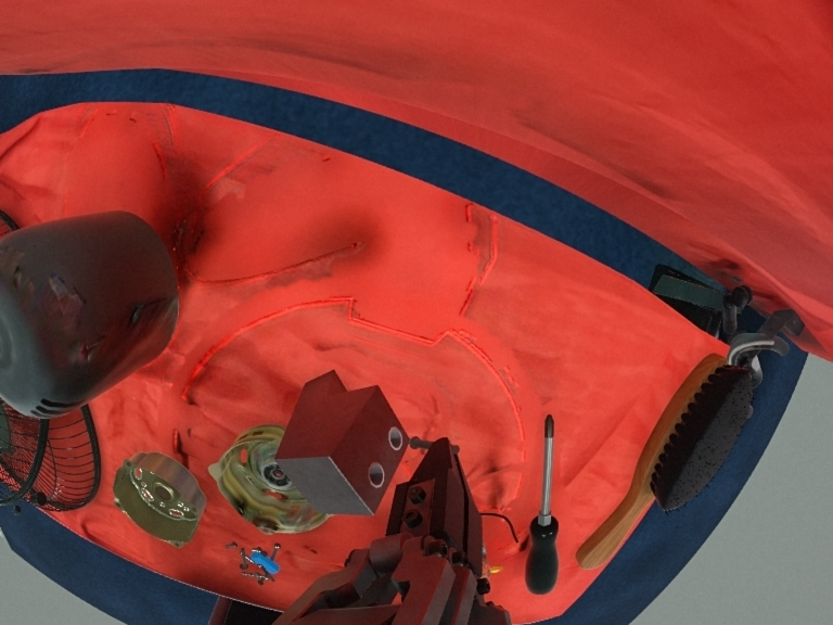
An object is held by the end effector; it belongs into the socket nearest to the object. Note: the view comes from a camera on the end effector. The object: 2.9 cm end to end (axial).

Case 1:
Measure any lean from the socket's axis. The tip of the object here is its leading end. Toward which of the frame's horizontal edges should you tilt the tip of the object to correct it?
Toward the bottom edge
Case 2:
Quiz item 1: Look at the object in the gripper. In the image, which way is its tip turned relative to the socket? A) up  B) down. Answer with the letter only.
A
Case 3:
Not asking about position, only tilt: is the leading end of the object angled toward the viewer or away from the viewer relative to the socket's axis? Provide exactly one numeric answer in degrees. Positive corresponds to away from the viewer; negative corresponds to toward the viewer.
20.6
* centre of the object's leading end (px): (412, 442)
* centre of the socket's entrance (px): (395, 438)
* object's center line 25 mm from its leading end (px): (450, 448)
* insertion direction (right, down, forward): [-0.85, 0.29, 0.43]
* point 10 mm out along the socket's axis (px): (413, 436)
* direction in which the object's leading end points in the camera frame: [-0.64, 0.15, 0.75]
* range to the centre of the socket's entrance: 18.3 cm
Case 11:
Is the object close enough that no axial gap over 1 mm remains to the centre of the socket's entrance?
no
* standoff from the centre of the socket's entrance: 0.0091 m
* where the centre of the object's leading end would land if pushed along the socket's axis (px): (396, 444)
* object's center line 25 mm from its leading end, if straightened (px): (460, 434)
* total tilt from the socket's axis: 23.5°
